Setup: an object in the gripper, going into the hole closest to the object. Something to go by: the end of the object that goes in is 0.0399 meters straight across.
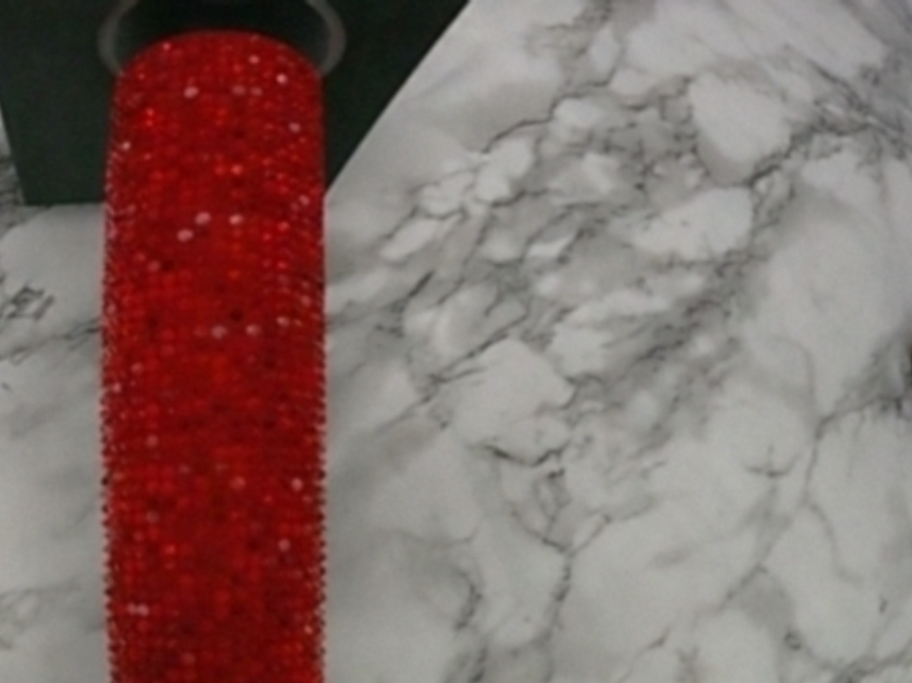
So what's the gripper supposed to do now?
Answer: Move the object 2.0 mm closer to the camera. Then slide it straight in.
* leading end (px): (218, 81)
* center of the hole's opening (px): (221, 44)
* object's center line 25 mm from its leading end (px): (215, 180)
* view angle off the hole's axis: 51°
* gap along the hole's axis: 9.0 mm
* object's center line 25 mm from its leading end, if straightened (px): (214, 179)
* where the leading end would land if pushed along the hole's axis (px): (219, 49)
